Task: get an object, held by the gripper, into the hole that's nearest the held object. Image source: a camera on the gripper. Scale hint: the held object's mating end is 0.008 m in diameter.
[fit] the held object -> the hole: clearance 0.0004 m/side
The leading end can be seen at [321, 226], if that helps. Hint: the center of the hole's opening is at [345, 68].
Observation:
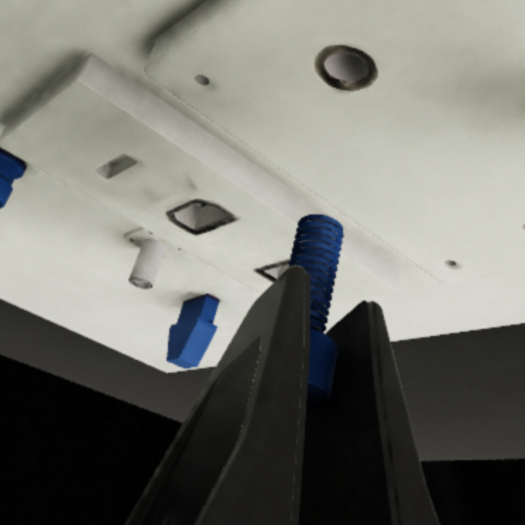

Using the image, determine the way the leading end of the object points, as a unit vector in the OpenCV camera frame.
[0.19, -0.79, 0.58]
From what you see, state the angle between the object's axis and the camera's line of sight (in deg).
61°
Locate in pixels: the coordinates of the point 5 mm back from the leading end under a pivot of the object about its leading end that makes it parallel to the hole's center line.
[315, 252]
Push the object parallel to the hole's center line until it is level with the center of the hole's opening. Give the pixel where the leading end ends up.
[352, 79]
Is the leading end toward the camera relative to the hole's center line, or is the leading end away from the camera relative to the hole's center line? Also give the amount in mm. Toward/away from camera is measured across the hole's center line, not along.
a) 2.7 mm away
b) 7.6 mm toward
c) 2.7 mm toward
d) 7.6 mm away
a
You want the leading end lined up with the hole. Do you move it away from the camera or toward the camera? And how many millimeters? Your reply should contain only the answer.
Toward, 2.7 mm
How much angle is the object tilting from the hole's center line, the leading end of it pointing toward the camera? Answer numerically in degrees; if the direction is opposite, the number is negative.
-1
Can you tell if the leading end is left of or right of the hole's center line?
Right
